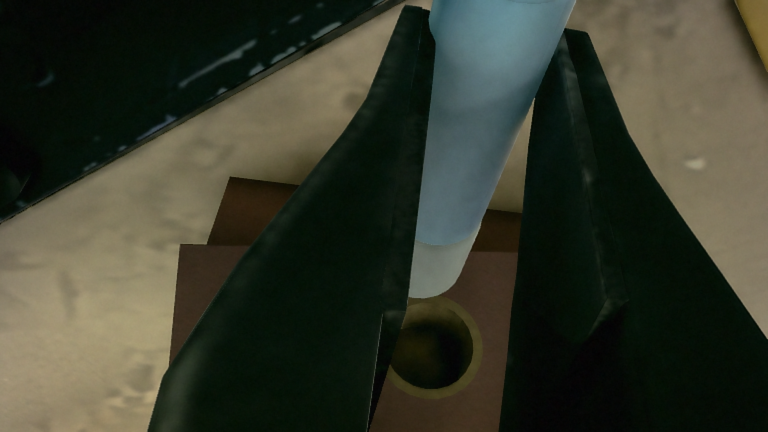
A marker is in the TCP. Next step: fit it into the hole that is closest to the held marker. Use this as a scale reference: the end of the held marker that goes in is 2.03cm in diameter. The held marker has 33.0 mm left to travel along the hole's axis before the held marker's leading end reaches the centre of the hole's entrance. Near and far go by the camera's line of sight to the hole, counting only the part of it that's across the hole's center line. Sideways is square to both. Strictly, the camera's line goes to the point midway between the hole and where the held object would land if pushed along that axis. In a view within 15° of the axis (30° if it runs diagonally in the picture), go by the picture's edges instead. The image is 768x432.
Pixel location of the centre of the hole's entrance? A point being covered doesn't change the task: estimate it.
(429, 344)
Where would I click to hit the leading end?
(416, 261)
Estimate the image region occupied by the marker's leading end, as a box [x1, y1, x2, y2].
[373, 223, 459, 300]
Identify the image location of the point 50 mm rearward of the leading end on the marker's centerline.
(458, 132)
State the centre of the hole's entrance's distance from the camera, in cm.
22.4 cm
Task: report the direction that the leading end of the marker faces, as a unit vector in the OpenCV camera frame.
[-0.12, 0.51, 0.85]
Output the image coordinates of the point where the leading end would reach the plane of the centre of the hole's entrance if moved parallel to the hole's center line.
(398, 309)
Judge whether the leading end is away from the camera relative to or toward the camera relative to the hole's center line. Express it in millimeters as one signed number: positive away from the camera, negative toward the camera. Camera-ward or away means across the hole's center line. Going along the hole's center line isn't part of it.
5.5
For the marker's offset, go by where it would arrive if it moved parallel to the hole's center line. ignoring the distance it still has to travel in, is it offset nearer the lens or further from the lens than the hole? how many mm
further from the lens, 5.5 mm
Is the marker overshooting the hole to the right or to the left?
left
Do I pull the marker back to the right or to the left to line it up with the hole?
right
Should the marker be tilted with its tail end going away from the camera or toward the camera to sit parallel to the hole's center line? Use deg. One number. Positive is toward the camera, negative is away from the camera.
4
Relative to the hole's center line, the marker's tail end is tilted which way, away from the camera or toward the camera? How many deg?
Away, 4°
